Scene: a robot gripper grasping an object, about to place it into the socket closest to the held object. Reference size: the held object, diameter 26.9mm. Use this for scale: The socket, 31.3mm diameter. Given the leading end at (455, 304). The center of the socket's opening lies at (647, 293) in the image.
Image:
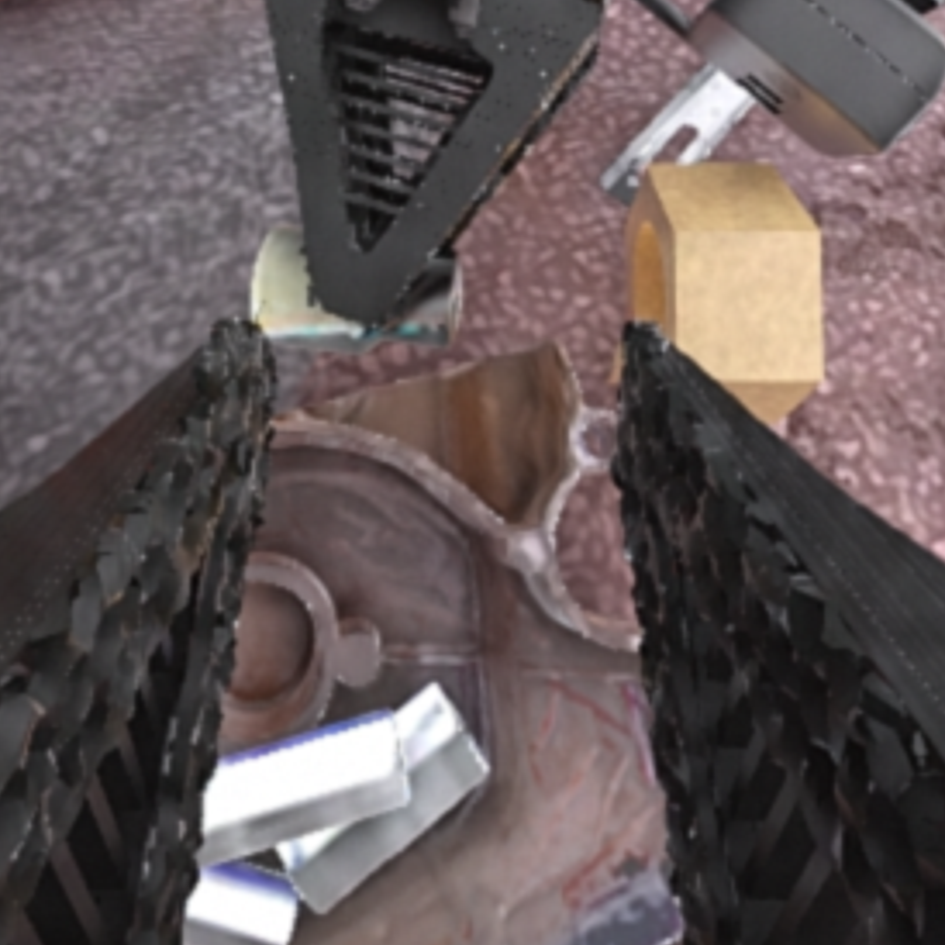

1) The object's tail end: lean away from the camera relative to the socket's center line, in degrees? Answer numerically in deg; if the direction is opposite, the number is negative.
8
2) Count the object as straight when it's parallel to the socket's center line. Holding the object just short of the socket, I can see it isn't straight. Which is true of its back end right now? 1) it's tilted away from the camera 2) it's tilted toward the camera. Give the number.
1
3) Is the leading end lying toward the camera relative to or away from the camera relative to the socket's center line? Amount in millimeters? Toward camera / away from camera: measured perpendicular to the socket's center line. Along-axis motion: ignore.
Hard to tell from this view: somewhere between 11 mm toward and 4 mm away. A closer look or another angle would help.
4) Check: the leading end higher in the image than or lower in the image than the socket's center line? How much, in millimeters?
Lower, 2 mm
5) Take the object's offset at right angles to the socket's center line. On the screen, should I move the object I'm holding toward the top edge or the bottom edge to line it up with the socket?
top
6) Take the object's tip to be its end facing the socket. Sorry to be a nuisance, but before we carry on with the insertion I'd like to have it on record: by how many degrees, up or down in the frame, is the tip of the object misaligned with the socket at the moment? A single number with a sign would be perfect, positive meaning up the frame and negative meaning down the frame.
-6°
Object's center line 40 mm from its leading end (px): (283, 284)
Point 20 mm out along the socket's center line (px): (557, 293)
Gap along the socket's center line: 43 mm
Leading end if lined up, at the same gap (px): (455, 293)
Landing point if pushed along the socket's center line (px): (648, 303)
